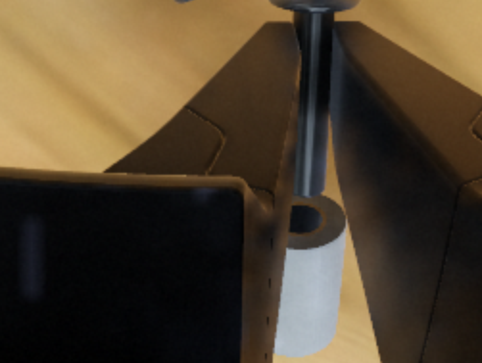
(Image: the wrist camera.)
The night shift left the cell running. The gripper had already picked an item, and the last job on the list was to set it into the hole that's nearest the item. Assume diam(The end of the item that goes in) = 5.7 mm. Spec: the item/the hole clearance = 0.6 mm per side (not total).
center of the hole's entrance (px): (299, 218)
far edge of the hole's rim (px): (300, 204)
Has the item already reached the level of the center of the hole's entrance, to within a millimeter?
no
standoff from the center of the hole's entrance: 0.0048 m
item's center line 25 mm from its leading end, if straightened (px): (312, 42)
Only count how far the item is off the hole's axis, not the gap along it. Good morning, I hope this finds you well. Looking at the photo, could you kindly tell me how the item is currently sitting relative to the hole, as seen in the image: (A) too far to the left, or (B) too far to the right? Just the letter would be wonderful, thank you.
B
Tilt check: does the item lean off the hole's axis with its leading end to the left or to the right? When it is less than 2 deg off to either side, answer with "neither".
neither
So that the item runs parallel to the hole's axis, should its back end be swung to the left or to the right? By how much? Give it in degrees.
0 deg
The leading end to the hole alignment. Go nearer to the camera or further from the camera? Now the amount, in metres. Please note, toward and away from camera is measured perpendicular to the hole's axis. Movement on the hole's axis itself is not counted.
nearer, 0.0015 m
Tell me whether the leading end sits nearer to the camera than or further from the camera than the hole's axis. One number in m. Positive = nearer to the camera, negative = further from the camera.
-0.0015
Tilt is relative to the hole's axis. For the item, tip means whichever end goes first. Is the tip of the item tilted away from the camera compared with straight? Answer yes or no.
no
